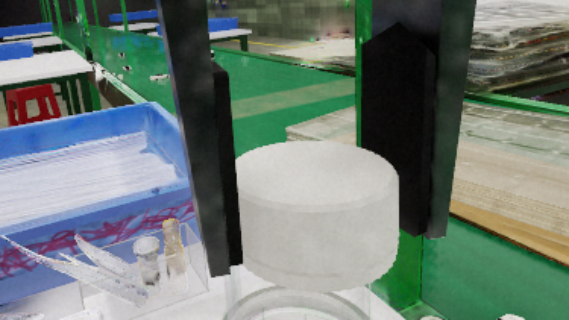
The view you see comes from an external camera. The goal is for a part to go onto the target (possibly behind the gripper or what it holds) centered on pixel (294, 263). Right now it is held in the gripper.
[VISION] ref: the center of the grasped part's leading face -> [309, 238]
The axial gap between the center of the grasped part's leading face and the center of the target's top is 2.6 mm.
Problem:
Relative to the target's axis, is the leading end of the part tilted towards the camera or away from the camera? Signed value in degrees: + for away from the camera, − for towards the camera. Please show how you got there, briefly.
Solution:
If it were straight, the part would be seen about 57° from end-on
It's seen about 58° from end-on
Its top leans 58 - 57 = 1° away from the camera, so its leading end points towards the camera
Answer: -1
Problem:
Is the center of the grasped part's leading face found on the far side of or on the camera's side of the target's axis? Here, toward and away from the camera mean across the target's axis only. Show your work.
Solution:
Leading end at [309, 238], target at [294, 263]
Gap along the axis ≈ 2.6 mm
Pushed straight on, it lands at [310, 247]
Its miss has a component of 16.6 px away from the camera
Scale that way ≈ 2.58 px/mm
Offset = 16.6 / 2.58 = 6.4 mm
Answer: far side
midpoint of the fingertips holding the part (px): [310, 223]
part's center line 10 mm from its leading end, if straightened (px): [308, 200]
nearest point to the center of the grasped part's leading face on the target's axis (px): [293, 253]
